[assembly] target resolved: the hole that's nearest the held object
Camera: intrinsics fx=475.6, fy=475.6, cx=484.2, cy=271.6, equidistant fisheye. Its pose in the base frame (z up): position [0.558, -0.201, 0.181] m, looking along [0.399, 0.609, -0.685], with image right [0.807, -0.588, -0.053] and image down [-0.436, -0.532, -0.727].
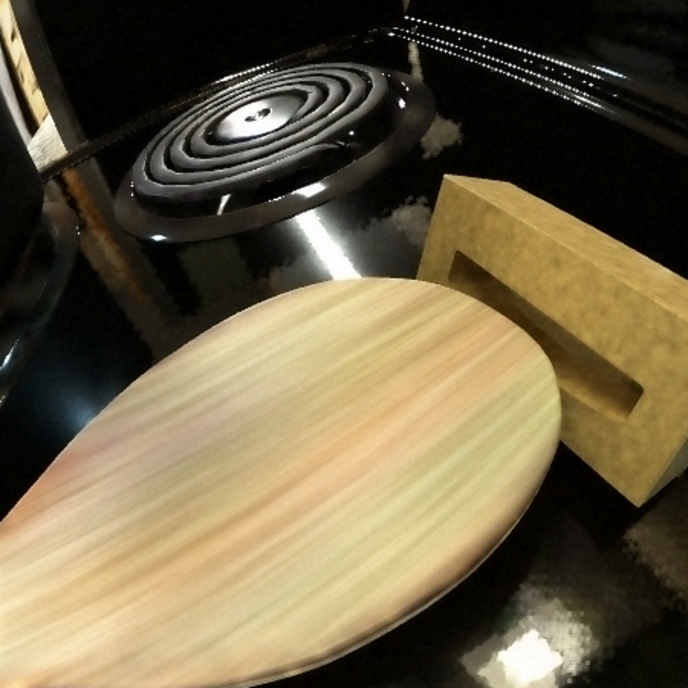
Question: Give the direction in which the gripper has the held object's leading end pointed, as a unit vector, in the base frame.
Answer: [0.95, 0.21, -0.23]
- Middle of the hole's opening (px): [527, 332]
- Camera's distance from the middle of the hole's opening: 9.1 cm
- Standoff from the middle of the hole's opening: 0.34 cm
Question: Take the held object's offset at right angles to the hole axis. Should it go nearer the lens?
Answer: Yes
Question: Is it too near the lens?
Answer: No
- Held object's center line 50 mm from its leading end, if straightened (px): [229, 352]
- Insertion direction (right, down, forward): [0.73, -0.04, 0.68]
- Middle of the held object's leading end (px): [496, 319]
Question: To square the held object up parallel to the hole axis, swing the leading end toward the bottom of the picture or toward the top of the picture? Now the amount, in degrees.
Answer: Down, 19°
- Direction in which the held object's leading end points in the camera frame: [0.65, -0.36, 0.67]
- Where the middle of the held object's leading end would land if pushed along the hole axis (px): [509, 317]
